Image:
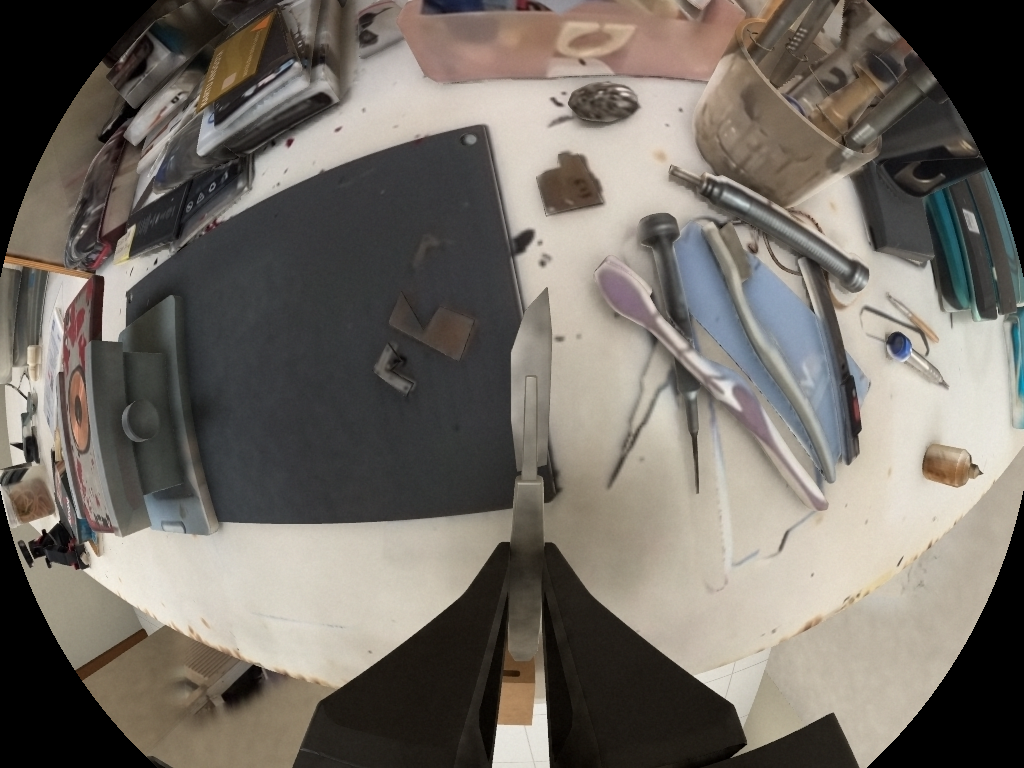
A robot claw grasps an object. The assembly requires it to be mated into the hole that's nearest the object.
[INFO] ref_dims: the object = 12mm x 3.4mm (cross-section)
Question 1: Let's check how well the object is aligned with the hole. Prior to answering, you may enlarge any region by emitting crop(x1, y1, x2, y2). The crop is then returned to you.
crop(460, 590, 580, 710)
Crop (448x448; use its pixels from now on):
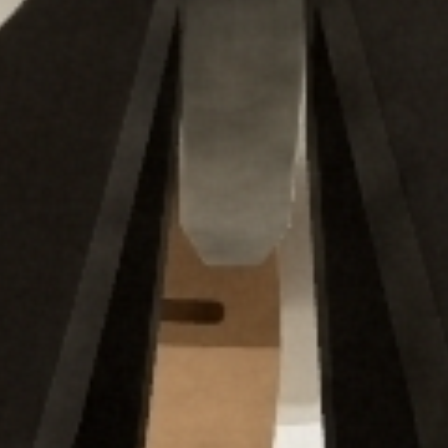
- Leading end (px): (233, 257)
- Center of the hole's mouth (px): (170, 310)
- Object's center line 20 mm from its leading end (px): (236, 180)
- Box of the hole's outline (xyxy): [116, 297, 224, 323]
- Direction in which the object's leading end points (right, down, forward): [0.00, 0.94, 0.35]
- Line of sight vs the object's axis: 26°
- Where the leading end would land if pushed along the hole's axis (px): (231, 314)
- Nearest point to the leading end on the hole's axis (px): (171, 253)
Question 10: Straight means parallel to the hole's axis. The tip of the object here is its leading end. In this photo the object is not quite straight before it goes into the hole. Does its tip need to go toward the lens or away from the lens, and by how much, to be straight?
Toward the lens, 19°
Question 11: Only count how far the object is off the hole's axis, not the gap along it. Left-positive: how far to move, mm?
7.2 mm
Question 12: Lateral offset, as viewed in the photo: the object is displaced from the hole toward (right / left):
Right
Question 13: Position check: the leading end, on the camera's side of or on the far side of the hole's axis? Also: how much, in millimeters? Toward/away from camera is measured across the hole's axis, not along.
0.5 mm to the camera's side
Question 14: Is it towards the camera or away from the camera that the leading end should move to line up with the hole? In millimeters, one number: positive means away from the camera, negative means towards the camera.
0.5
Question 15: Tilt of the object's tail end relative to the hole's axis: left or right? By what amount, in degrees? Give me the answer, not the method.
1° left
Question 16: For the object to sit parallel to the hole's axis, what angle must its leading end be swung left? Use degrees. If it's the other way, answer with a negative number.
1
